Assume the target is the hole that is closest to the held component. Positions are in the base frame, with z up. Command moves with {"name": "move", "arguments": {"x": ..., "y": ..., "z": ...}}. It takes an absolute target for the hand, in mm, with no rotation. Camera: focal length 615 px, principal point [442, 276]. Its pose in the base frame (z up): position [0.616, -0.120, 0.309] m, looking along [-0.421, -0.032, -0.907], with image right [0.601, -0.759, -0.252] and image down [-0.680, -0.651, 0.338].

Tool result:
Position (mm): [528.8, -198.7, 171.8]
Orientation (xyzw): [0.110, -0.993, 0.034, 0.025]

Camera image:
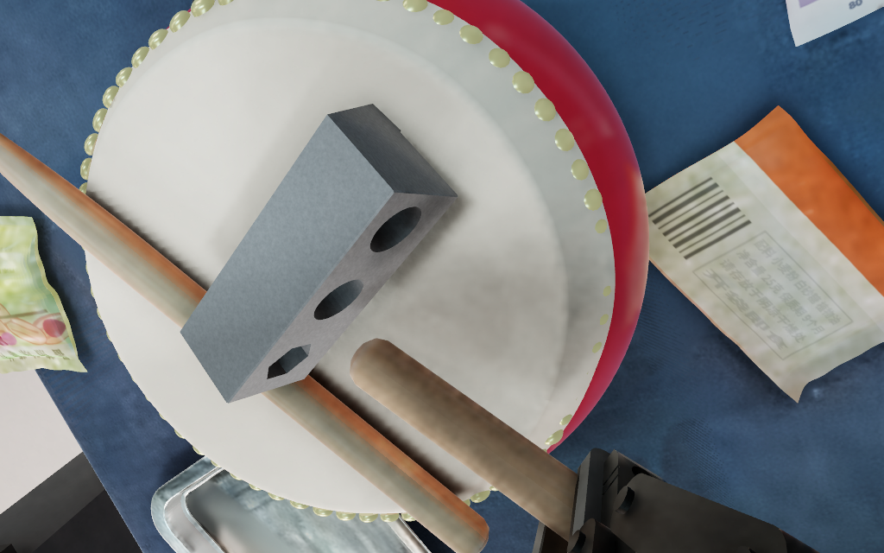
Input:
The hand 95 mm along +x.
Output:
{"name": "move", "arguments": {"x": 623.8, "y": -198.7, "z": 171.8}}
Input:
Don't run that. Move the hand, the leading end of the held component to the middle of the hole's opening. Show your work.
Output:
Now at [528.8, -198.7, 171.8]
Move by [5.8, 14.6, -5.8]
x: 528.8 + 5.8 = 534.6
y: -198.7 + 14.6 = -184.1
z: 171.8 - 5.8 = 166.0
Answer: {"name": "move", "arguments": {"x": 534.6, "y": -184.1, "z": 166.0}}
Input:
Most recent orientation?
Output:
[0.110, -0.993, 0.034, 0.025]
